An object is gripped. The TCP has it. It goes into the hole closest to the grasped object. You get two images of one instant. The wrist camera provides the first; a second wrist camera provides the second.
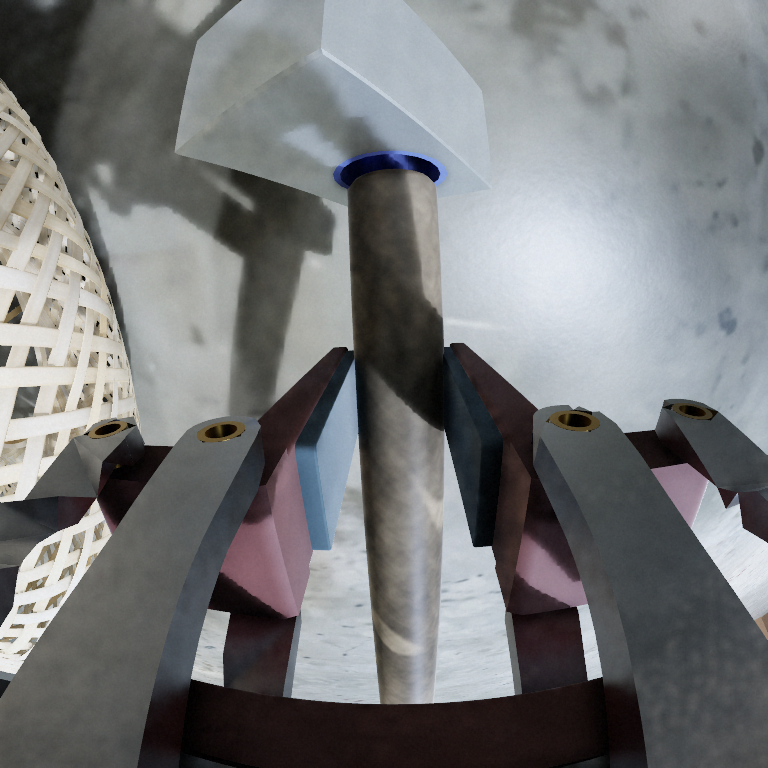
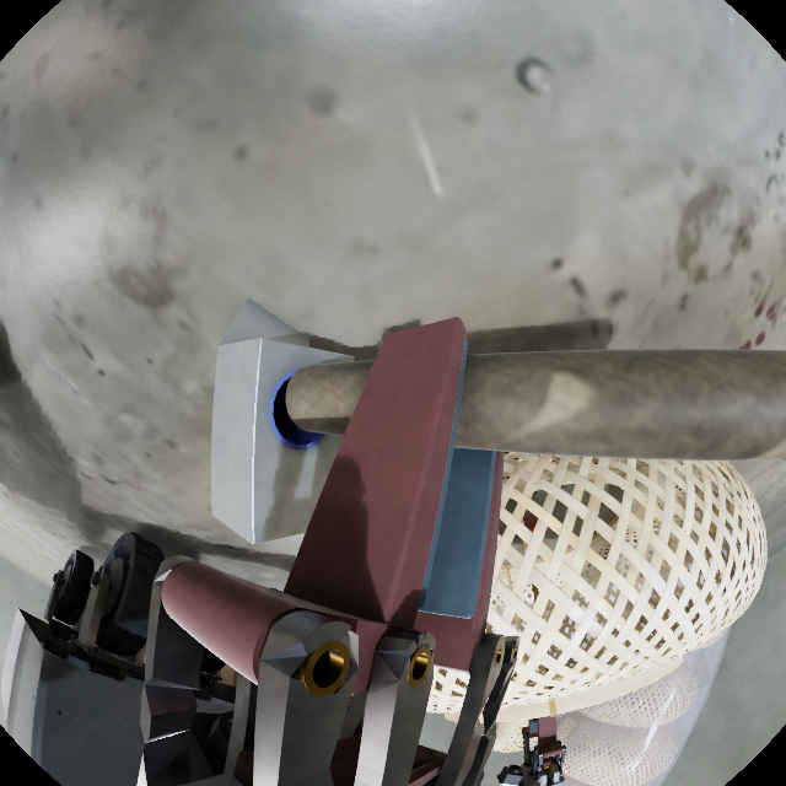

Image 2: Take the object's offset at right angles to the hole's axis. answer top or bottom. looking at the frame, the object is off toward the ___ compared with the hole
top
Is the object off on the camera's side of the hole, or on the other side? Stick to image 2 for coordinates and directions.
the other side
